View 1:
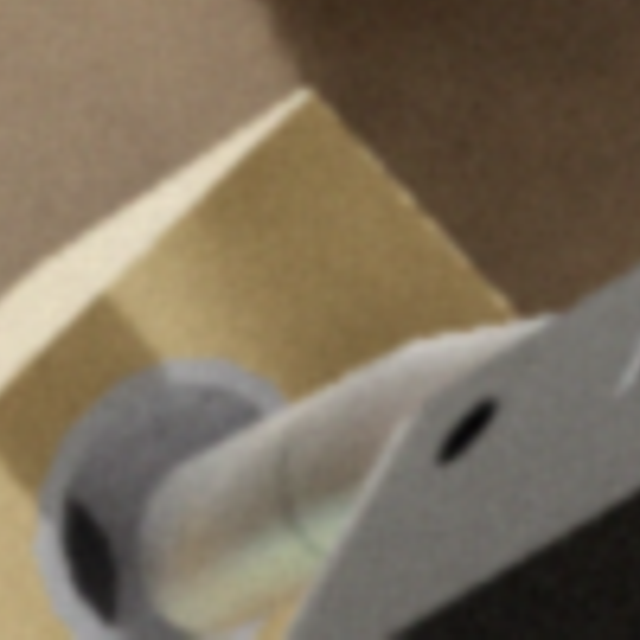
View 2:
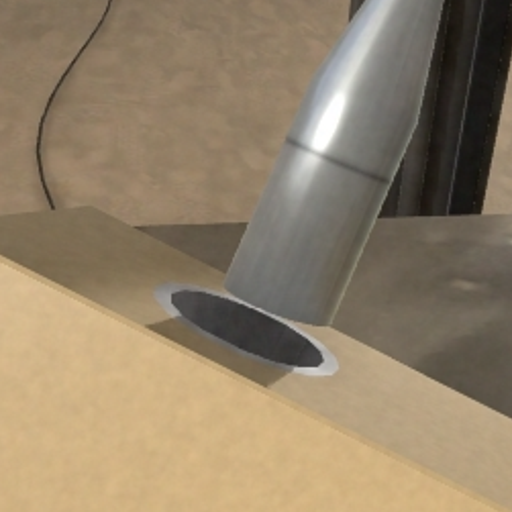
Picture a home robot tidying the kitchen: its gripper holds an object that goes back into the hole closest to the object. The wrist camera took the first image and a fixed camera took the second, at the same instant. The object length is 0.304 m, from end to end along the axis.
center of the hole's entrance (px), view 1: [181, 511]
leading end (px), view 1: [216, 542]
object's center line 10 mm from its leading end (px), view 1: [286, 506]
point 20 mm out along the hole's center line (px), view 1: [297, 448]
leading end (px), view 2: [277, 305]
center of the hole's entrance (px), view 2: [249, 328]
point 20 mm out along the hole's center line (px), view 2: [320, 192]
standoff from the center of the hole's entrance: 3.4 mm
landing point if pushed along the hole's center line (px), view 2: [265, 328]
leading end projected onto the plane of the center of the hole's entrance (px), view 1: [197, 552]

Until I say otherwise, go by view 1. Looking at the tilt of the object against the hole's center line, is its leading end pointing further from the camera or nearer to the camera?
nearer

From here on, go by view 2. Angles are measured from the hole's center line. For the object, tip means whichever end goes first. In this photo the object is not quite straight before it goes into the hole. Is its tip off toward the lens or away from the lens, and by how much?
Toward the lens, 3°

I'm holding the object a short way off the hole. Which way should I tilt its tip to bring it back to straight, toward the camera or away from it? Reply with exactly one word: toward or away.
away
